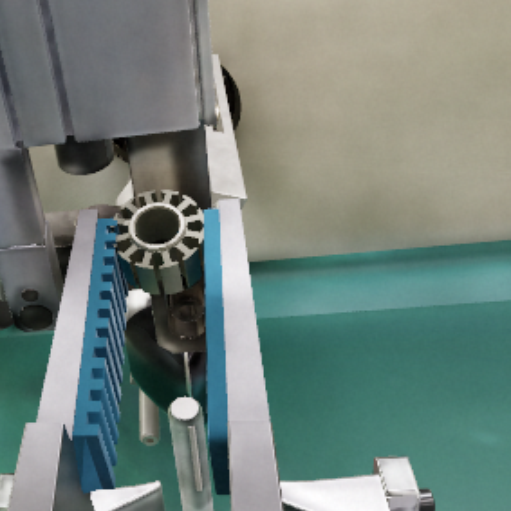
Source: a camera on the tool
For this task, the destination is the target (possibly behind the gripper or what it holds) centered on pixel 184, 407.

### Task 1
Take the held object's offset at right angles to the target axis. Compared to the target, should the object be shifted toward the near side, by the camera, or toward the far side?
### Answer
Toward the near side, 5.9 mm.

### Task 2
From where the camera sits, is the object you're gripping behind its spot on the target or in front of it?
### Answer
Behind

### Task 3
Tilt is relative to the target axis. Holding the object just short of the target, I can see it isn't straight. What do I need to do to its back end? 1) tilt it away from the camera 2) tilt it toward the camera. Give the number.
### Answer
1

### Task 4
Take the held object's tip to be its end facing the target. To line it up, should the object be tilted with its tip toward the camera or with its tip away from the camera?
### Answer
Tilt it 15° with its tip toward the camera.

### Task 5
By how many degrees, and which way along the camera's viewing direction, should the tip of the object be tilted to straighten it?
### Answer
15° toward the camera
